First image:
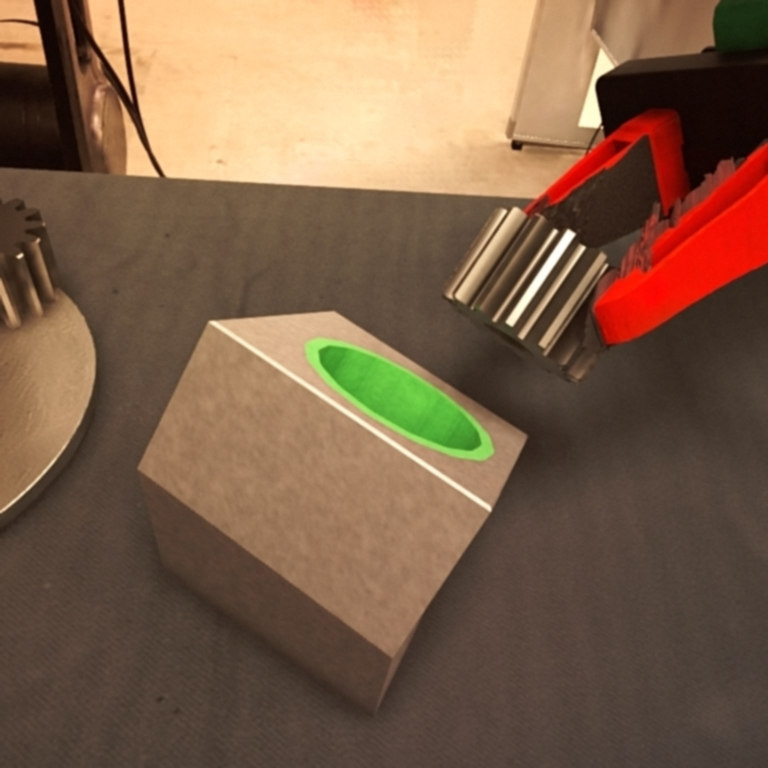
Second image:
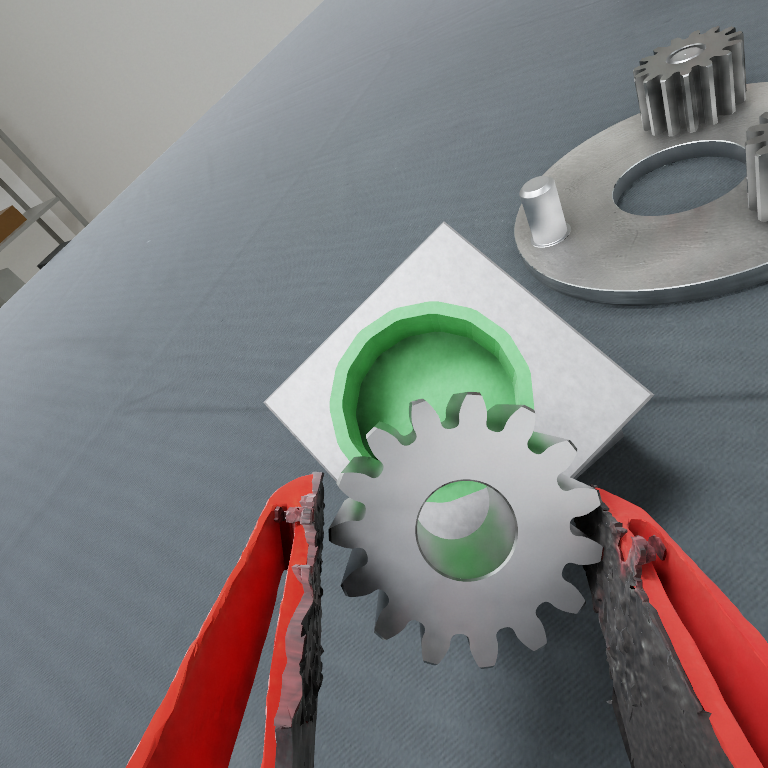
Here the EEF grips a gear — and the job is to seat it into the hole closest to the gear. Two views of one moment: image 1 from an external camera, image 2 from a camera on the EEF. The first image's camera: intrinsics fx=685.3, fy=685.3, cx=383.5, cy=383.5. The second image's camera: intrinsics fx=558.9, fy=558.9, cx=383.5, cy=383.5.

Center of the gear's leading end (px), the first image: [508, 339]
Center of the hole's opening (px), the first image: [401, 395]
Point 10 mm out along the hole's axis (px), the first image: [422, 359]
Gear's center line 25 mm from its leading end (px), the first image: [564, 257]
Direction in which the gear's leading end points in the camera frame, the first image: [-0.56, 0.83, 0.04]
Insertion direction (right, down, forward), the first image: [-0.48, 0.83, 0.27]
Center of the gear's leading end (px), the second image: [451, 500]
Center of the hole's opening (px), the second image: [428, 398]
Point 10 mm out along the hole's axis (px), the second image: [424, 390]
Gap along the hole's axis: 21.6 mm
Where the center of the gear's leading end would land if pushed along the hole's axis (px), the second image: [457, 501]
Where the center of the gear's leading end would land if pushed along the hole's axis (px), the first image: [465, 409]

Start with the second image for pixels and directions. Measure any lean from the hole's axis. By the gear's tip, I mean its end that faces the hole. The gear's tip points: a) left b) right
a

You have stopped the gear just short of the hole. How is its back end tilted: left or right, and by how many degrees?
Right, 9°

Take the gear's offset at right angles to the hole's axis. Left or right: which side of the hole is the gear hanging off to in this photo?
right

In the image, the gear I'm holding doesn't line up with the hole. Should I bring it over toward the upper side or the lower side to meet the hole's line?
upper

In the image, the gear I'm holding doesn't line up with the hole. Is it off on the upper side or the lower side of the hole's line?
lower

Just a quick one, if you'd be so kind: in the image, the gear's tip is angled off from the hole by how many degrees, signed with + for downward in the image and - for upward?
-10°

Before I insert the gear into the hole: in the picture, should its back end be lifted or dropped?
Lifted

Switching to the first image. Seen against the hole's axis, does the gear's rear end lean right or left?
Right

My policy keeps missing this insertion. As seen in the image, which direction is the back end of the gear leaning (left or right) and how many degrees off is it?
Right, 3 degrees
